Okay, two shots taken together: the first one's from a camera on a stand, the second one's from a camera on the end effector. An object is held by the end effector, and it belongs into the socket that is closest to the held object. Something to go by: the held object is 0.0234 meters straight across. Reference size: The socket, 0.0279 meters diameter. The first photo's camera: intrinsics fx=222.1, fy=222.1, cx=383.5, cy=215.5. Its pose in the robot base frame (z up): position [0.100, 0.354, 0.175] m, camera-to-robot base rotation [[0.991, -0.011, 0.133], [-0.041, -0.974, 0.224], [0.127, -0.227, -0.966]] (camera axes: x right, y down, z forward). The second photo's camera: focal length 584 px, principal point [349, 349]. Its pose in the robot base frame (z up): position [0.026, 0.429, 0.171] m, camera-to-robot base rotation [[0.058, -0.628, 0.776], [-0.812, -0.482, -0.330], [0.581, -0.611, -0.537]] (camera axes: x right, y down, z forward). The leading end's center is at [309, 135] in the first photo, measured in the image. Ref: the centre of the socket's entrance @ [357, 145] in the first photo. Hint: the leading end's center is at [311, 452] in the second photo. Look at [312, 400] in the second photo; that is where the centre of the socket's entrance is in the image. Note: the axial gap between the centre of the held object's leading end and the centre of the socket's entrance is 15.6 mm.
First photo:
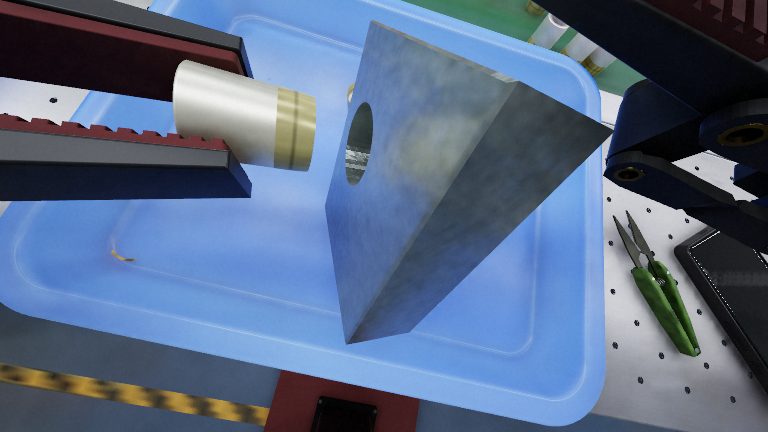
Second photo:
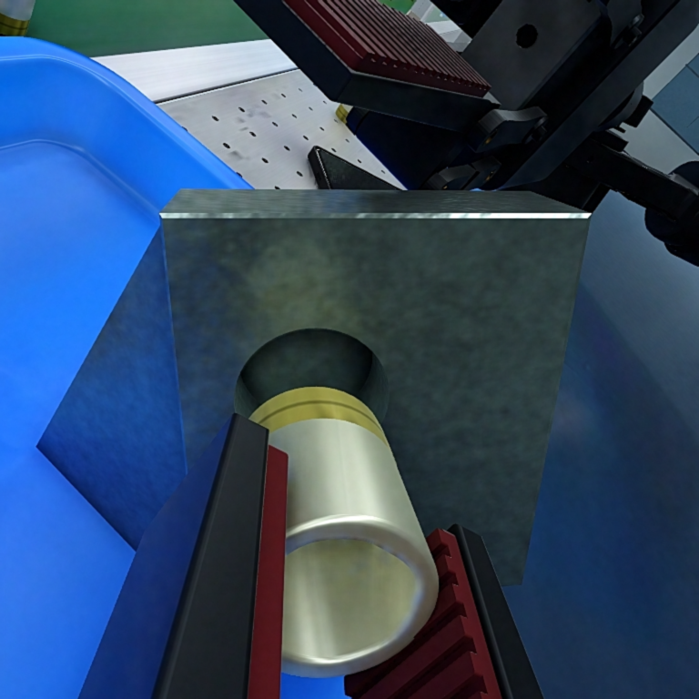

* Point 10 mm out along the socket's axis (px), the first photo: [327, 139]
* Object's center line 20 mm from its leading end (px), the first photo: [235, 120]
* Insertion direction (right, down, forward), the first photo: [0.90, 0.06, 0.44]
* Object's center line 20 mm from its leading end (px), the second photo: [325, 541]
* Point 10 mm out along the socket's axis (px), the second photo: [317, 429]
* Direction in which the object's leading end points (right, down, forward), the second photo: [-0.15, -0.39, 0.91]
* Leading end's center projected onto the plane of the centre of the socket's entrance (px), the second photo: [304, 404]
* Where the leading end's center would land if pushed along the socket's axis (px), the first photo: [355, 145]
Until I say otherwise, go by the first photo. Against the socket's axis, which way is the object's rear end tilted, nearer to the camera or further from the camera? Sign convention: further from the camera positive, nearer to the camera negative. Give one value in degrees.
-1
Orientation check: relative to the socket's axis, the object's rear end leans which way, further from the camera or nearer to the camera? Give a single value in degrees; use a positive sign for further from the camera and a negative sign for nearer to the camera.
-1
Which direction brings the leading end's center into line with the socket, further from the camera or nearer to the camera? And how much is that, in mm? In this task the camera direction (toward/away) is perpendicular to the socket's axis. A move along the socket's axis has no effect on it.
1.6 mm nearer
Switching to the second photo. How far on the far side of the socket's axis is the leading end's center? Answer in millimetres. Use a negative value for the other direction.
0.5
